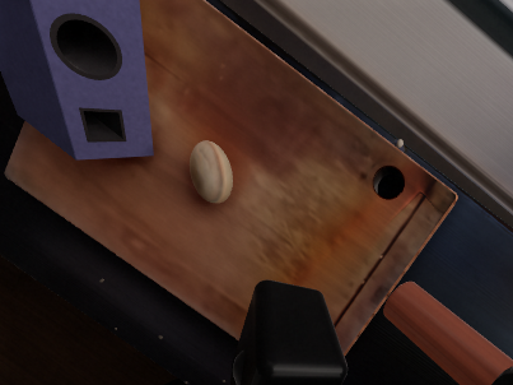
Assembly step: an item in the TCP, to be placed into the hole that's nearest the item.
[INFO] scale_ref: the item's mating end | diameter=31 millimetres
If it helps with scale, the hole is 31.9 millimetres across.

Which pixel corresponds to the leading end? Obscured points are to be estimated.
(398, 298)
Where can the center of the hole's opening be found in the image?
(89, 49)
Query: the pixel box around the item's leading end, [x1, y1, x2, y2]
[382, 280, 414, 316]
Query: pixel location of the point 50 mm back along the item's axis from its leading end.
(454, 346)
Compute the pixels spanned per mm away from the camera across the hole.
2.1
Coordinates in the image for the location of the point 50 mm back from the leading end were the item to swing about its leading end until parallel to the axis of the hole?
(454, 343)
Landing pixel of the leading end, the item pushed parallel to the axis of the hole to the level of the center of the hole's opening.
(55, 21)
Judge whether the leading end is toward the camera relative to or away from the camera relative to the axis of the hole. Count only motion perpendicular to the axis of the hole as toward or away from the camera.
Toward
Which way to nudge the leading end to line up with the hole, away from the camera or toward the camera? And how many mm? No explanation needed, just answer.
Away, 18.6 mm
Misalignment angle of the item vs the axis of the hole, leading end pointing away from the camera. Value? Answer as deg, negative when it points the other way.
25.4
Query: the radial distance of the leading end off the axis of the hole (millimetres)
18.6 mm
